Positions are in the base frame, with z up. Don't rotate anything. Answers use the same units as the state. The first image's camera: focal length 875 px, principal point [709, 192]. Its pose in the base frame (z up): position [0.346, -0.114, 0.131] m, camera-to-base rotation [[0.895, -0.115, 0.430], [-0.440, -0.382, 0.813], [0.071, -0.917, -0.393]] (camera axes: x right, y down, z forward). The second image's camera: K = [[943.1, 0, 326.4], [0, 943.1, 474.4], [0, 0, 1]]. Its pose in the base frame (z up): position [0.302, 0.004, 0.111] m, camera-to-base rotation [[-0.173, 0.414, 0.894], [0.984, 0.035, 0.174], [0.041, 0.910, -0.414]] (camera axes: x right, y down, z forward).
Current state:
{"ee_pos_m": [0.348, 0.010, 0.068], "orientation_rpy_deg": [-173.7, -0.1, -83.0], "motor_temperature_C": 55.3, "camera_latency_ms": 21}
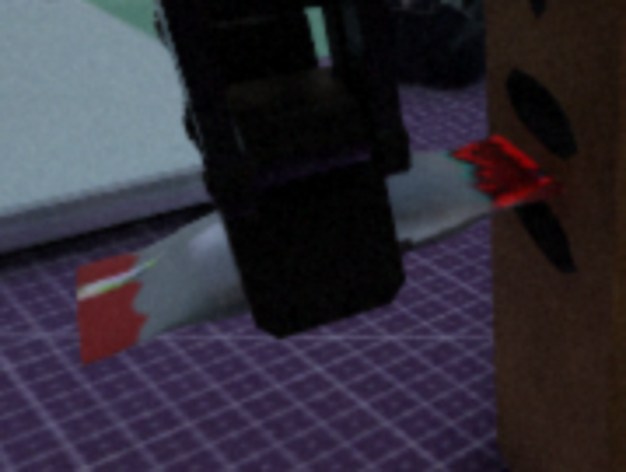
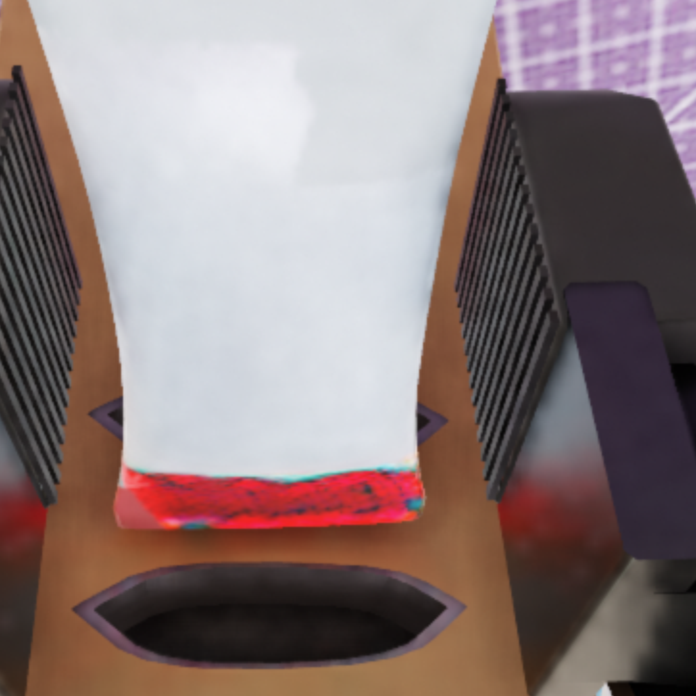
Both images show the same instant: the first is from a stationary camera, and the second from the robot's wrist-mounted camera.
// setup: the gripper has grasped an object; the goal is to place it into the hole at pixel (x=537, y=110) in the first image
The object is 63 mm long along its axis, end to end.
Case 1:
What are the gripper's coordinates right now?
[0.348, 0.010, 0.068]
